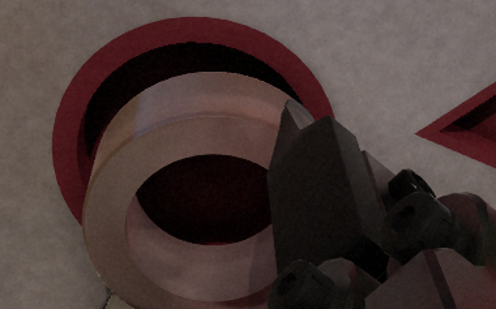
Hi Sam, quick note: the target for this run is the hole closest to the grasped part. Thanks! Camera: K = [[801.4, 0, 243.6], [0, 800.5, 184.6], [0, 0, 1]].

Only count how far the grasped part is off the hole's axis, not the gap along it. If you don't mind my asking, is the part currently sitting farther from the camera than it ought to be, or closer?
farther

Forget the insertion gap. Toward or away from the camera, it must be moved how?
Toward the camera

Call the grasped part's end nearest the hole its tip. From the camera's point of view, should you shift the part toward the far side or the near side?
The near side

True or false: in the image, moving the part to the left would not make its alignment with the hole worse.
True

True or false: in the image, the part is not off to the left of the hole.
True

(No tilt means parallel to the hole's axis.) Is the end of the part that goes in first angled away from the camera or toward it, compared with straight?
toward
